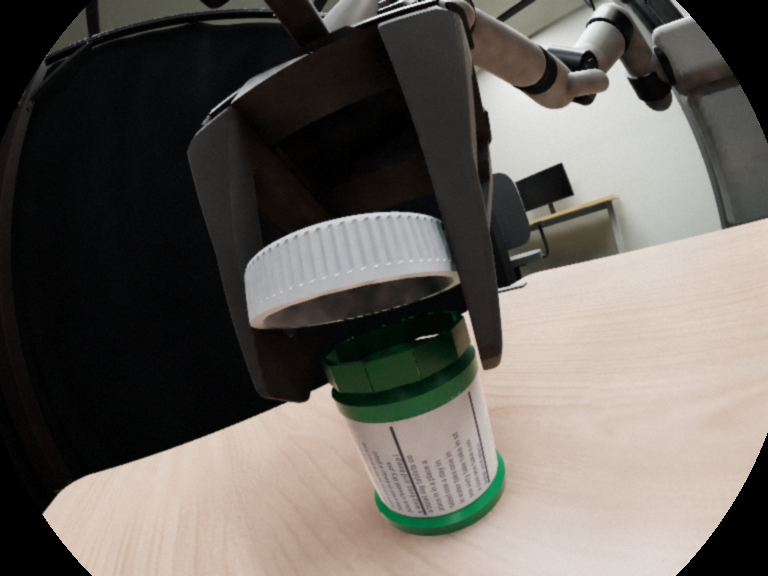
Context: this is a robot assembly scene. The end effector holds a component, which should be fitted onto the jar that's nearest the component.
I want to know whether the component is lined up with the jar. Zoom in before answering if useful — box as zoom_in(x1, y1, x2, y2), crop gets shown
zoom_in(190, 120, 640, 570)
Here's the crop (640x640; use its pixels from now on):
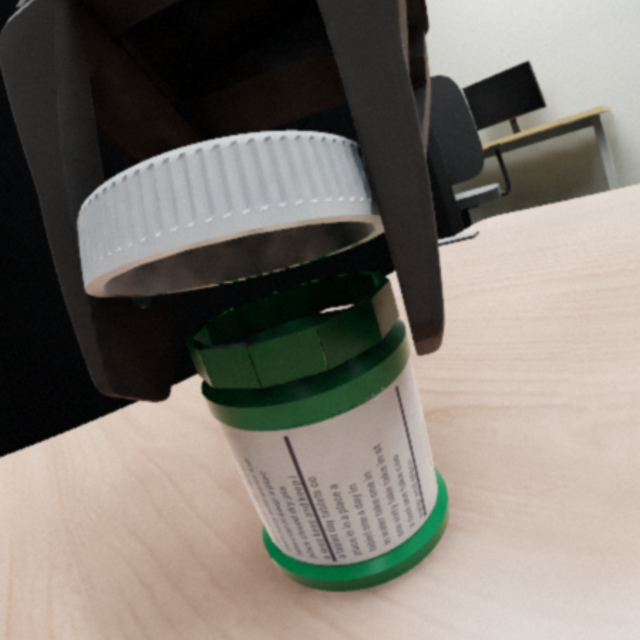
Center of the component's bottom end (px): (240, 265)
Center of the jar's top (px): (286, 305)
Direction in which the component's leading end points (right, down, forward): [0.23, 0.96, -0.18]
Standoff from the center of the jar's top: 9.7 mm
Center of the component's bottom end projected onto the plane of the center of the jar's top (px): (263, 332)
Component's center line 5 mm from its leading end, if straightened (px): (229, 229)
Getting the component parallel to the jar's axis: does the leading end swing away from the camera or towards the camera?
Away
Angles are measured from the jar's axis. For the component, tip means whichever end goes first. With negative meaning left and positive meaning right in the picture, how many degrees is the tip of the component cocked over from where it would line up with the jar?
-5°
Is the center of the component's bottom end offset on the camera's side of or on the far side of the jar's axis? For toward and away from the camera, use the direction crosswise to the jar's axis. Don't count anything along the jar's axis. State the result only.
Camera's side
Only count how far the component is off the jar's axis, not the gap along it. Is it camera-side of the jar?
Yes.
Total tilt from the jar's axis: 13°
